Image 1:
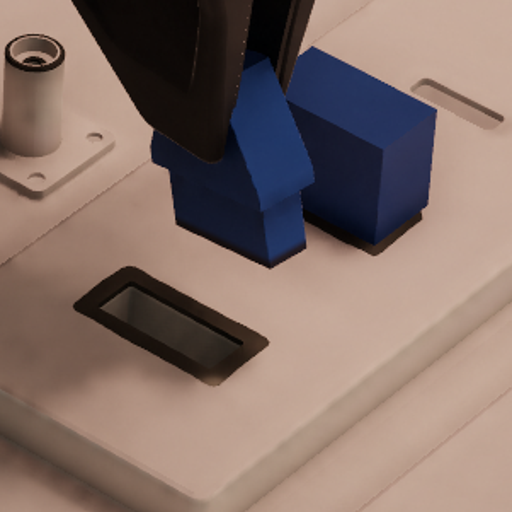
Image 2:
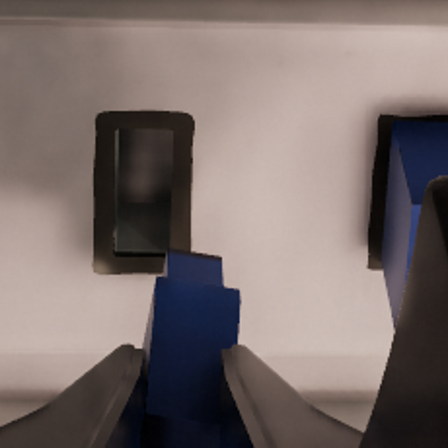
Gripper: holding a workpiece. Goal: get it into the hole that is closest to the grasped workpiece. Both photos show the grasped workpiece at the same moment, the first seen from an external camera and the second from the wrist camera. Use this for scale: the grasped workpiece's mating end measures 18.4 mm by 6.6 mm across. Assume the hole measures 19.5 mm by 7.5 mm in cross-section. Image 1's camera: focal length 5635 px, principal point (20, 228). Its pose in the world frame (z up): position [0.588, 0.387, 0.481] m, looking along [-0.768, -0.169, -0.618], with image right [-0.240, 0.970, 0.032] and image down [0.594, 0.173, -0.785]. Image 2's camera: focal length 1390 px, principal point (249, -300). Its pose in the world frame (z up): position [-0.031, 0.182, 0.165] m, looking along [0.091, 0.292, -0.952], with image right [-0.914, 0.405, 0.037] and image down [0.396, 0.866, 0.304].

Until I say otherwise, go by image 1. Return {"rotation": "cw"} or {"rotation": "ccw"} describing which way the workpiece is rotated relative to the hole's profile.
{"rotation": "cw"}
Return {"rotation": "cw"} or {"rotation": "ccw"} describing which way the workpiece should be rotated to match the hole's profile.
{"rotation": "ccw"}
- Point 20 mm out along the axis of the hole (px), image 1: (177, 203)
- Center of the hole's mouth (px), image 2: (143, 194)
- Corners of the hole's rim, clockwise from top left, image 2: (114, 128), (174, 128), (170, 257), (112, 257)
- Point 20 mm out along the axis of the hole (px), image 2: (136, 306)
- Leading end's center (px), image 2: (180, 325)
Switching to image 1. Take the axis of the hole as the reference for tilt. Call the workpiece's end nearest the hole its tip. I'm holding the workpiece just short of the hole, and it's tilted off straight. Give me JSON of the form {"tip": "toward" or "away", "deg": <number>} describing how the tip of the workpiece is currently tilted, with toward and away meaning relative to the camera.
{"tip": "toward", "deg": 7}
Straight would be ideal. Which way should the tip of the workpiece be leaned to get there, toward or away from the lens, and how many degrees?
Away from the lens, 7°
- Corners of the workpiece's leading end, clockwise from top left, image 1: (175, 224), (212, 204), (307, 248), (270, 269)
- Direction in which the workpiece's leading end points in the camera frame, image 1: [0.14, 0.86, 0.50]
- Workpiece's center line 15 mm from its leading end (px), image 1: (227, 136)
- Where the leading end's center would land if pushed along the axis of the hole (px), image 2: (181, 238)
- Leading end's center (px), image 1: (241, 236)
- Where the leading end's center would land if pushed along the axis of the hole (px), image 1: (234, 328)
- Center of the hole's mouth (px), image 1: (170, 324)
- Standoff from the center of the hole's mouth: 15 mm
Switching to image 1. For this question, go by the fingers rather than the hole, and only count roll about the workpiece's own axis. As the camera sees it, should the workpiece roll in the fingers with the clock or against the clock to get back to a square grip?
against the clock
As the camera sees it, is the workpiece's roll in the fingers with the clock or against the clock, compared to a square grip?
with the clock
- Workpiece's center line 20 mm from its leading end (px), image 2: (178, 428)
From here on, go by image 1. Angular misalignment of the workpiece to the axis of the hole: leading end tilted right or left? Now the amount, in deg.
Right, 10°
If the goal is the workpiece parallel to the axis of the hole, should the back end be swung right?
Yes
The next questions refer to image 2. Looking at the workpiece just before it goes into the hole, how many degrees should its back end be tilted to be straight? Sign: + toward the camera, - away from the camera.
-13°
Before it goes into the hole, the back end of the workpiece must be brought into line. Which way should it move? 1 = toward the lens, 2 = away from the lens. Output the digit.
2
